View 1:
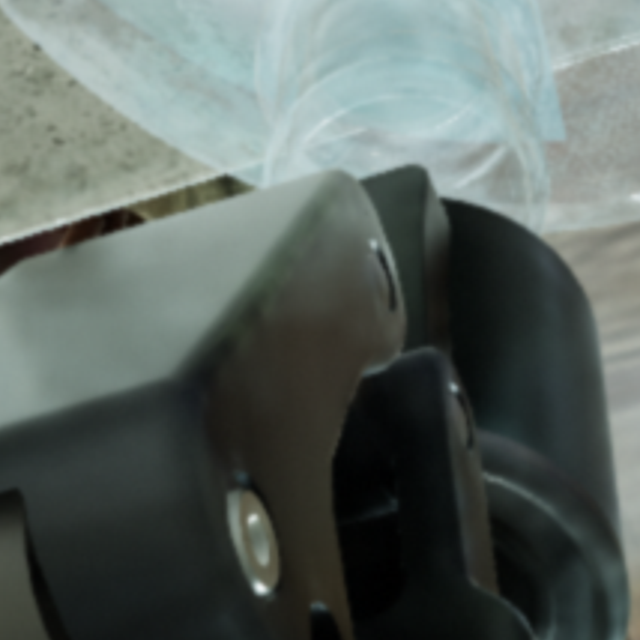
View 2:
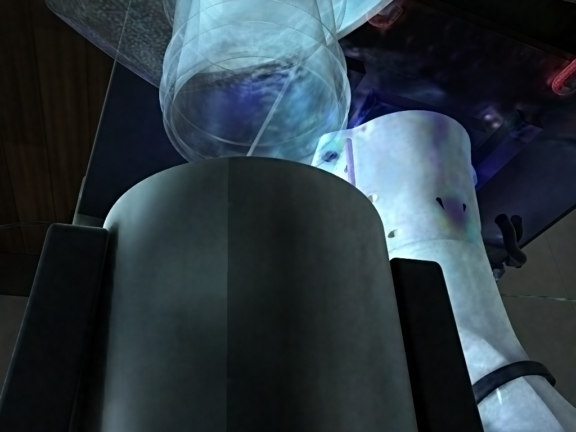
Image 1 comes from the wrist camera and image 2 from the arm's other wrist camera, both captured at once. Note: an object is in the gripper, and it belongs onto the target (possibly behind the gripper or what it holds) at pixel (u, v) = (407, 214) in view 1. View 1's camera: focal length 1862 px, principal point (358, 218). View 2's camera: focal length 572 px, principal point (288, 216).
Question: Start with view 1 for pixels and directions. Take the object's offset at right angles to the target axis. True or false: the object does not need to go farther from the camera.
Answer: True

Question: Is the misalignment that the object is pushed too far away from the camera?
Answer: Yes

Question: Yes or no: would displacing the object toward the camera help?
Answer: Yes
